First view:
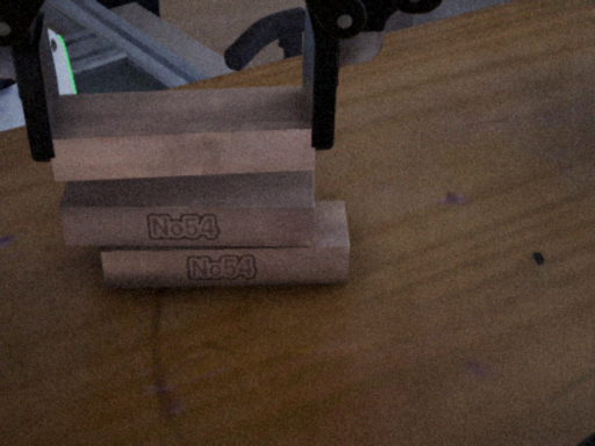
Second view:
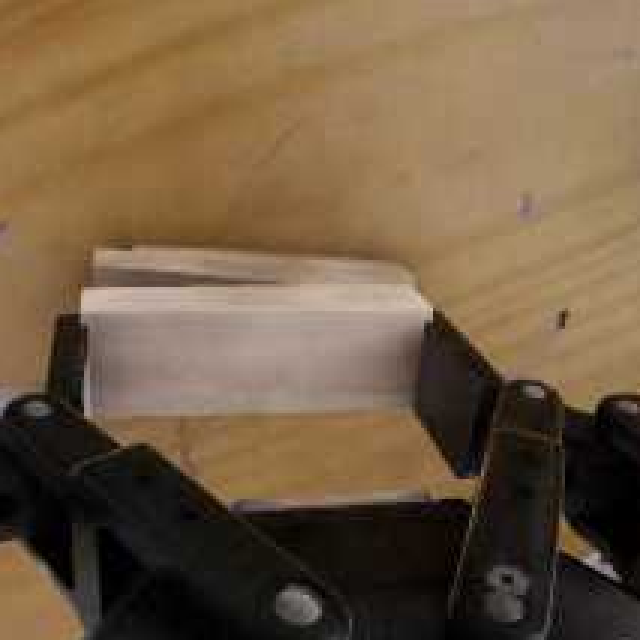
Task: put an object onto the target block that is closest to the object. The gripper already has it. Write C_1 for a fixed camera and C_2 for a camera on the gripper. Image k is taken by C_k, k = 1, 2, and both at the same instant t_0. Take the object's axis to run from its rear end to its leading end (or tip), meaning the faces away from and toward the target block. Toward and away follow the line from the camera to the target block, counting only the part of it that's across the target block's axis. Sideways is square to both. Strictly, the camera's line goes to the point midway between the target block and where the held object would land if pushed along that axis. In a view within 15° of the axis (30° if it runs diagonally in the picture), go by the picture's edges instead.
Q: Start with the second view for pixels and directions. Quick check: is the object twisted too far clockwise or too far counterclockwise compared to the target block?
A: counterclockwise
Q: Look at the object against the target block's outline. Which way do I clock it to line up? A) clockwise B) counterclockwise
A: A
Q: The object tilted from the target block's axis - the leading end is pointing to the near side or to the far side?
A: near side
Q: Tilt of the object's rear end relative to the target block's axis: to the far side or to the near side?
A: far side
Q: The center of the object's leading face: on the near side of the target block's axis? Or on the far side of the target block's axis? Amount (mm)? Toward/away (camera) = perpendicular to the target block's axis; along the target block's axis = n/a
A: 2.0 mm to the near side
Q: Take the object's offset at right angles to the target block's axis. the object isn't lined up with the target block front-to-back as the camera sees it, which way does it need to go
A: back, away from the camera
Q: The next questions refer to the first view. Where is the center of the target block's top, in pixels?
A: (189, 183)
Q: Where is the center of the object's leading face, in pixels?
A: (185, 152)
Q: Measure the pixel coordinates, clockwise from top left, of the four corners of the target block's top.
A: (73, 160), (315, 161), (315, 208), (56, 206)
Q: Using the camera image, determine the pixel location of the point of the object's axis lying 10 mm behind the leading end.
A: (183, 124)
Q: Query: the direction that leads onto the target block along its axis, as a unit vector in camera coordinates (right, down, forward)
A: [0.00, 0.80, 0.60]
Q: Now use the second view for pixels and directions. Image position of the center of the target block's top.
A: (245, 326)
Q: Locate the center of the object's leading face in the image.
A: (249, 335)
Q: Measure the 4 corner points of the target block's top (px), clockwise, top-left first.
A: (92, 262), (401, 294), (379, 385), (84, 360)
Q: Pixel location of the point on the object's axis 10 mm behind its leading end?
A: (257, 354)
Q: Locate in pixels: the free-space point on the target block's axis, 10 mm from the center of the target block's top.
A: (252, 343)
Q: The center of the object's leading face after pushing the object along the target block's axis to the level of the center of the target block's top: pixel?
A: (242, 319)
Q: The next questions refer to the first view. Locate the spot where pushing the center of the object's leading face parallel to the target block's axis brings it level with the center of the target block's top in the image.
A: (187, 180)
